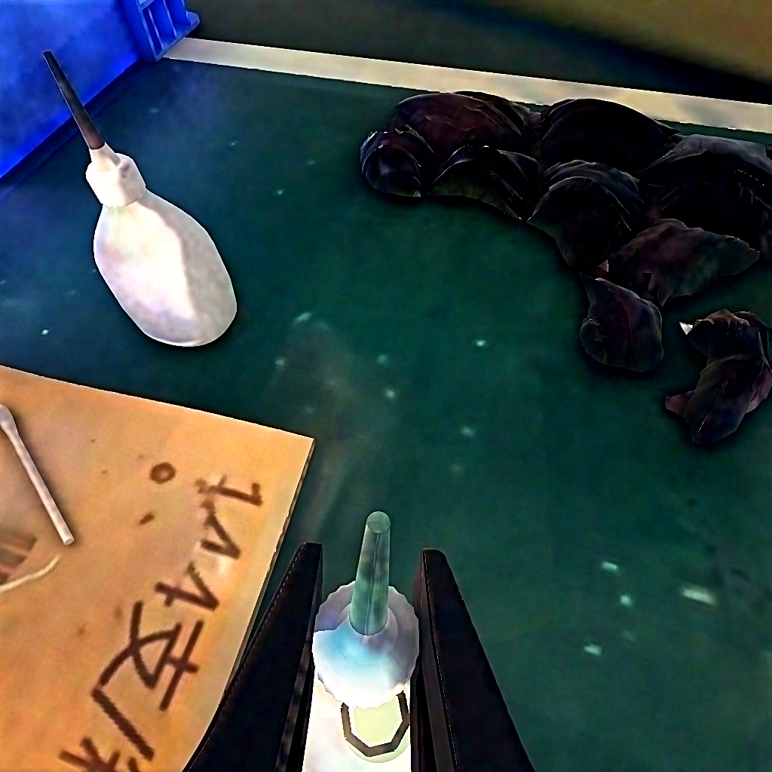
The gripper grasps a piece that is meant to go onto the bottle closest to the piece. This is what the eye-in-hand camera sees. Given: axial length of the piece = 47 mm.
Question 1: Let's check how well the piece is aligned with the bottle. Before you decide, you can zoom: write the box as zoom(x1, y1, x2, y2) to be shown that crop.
zoom(250, 462, 560, 772)
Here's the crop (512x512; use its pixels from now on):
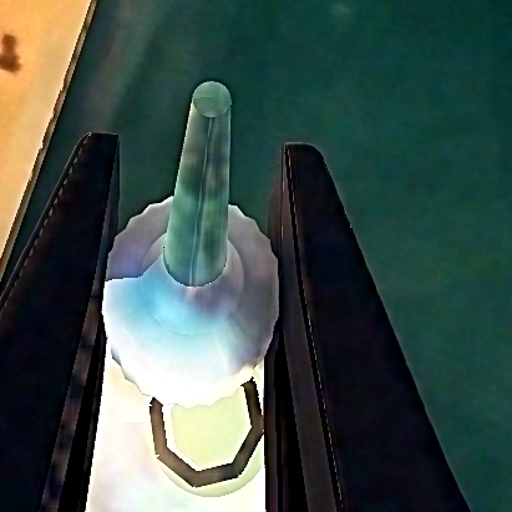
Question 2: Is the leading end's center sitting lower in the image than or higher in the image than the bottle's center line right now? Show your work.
Leading end at [188, 312], bottle at [206, 417]
Gap along the axis ≈ 14.4 mm
Pushed straight on, it lands at [199, 330]
Its miss has a component of 87.1 px up in the image
Scale that way ≈ 10.6 px/mm
Offset = 87.1 / 10.6 = 8.2 mm
So: Higher
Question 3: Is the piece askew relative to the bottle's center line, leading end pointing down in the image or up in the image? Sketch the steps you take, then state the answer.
Leading end at [188, 312]
30 mm back along its center line: [199, 202]
If it were straight, that would be at [151, 252]
The difference has a component of 51.6 px up in the image
At about 15.03 px/mm, that's 51.6 / 15.03 = 3.4 mm
Its back end leans asin(3.4 / 30) = 7° that way, so its leading end points down in the image
So: Down
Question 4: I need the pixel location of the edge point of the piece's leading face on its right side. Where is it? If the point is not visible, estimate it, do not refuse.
[273, 314]
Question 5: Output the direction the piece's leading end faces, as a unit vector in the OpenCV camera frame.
[-0.06, 0.63, 0.77]
